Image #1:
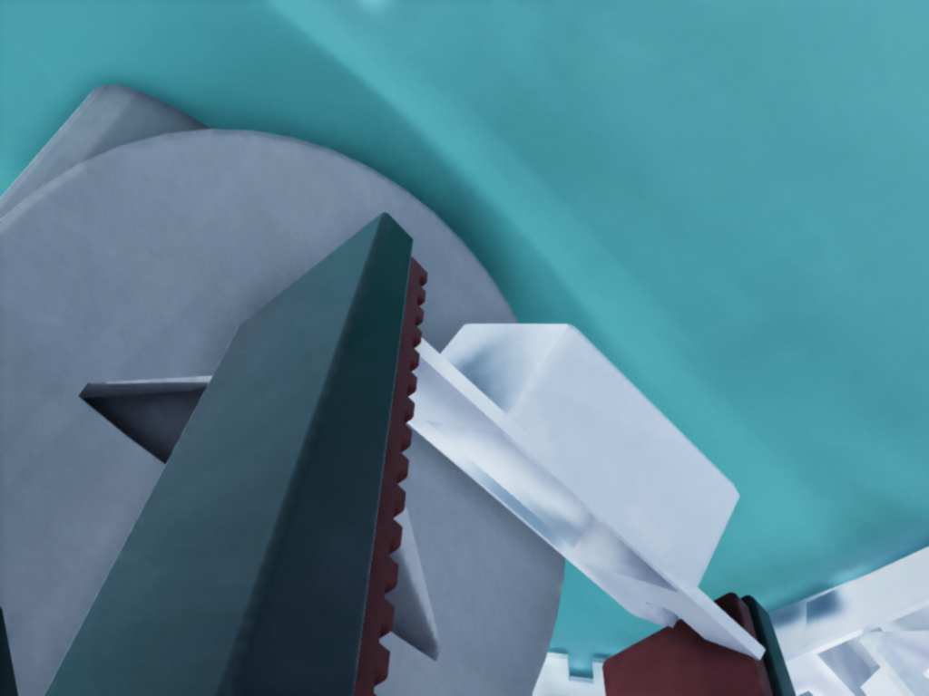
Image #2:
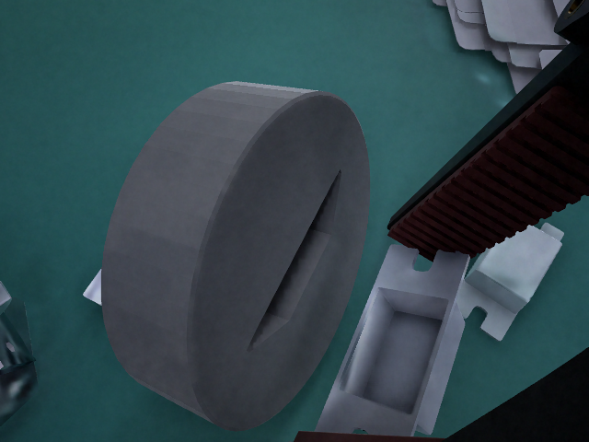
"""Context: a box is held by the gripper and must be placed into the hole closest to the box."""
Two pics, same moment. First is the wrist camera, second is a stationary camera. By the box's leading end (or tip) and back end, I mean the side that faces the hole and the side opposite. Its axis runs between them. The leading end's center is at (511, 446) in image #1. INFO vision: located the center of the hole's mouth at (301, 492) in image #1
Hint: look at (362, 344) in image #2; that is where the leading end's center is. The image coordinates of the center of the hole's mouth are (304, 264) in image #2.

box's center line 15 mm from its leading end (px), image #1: (583, 453)
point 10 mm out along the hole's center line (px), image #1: (342, 486)
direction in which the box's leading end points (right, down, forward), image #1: [-0.53, 0.02, 0.85]
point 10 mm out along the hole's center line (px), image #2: (334, 273)
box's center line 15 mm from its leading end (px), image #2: (410, 358)
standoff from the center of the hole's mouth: 22 mm
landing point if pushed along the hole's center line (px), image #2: (298, 320)
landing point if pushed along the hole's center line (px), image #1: (411, 462)

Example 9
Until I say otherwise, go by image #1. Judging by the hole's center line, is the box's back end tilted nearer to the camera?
yes

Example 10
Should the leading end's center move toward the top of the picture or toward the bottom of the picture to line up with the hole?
down

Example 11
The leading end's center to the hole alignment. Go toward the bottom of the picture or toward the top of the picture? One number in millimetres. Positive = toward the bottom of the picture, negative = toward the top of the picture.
2

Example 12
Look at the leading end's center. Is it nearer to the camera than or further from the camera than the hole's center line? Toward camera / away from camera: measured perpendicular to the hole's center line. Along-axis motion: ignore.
further

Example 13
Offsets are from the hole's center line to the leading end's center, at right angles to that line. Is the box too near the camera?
No

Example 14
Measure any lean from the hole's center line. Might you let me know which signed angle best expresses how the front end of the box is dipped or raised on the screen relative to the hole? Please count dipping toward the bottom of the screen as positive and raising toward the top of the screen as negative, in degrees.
-8°

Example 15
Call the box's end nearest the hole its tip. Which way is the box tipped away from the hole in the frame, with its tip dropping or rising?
rising

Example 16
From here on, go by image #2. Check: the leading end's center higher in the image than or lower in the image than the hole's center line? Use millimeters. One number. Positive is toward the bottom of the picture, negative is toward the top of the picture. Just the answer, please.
17
